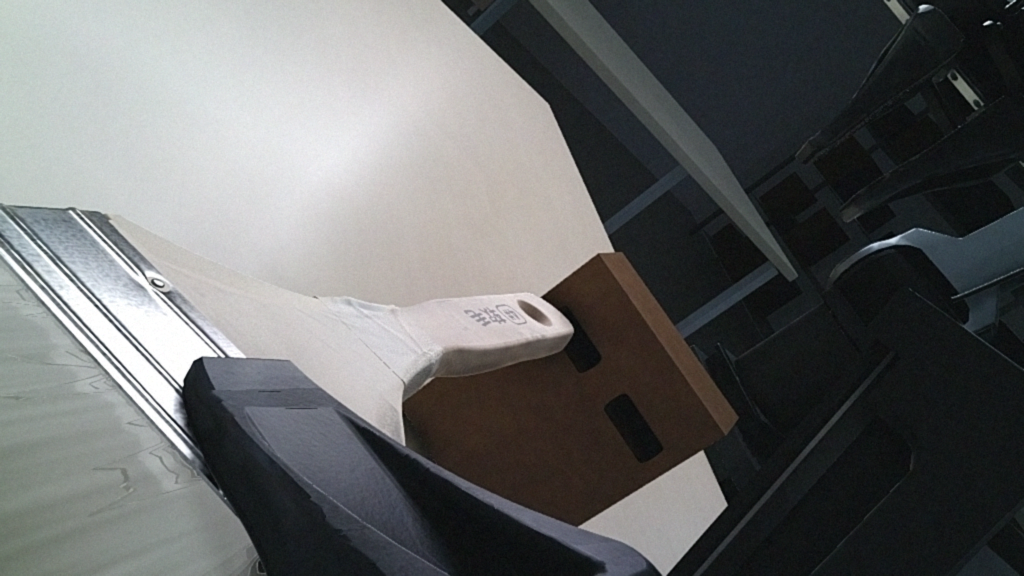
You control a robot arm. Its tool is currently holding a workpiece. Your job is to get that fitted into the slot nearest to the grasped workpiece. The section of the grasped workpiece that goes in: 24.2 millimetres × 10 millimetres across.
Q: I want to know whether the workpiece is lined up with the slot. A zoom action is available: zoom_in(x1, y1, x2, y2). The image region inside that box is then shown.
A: zoom_in(470, 200, 710, 440)
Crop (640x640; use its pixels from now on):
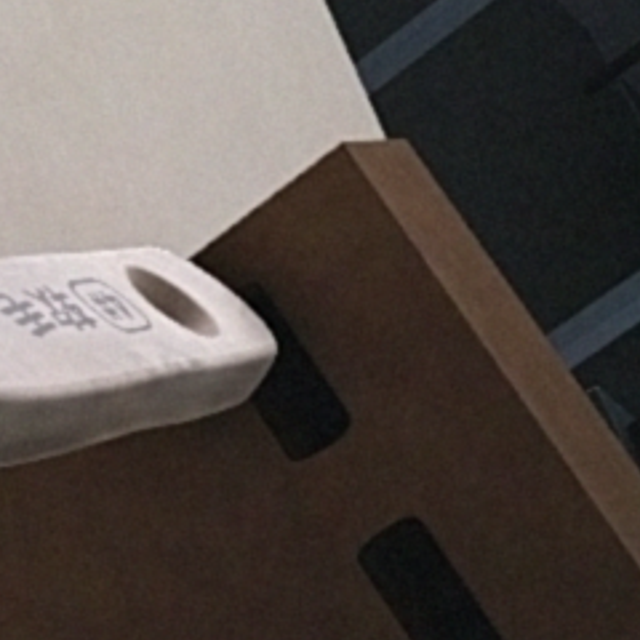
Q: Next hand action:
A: Twist the workpiece 17.3° clockwise, as seen from its tail end. Move the workpiece 9 mm toward the bottom of the picture and 4 mm to the near side. Then guide it straight in.
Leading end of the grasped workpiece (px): (216, 320)
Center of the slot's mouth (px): (274, 371)
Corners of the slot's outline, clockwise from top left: (195, 319), (254, 274), (356, 425), (295, 468)
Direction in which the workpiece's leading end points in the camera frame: [0.40, -0.03, 0.92]
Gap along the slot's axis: 5 mm
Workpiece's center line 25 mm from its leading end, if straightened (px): (146, 338)
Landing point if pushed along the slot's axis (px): (229, 317)
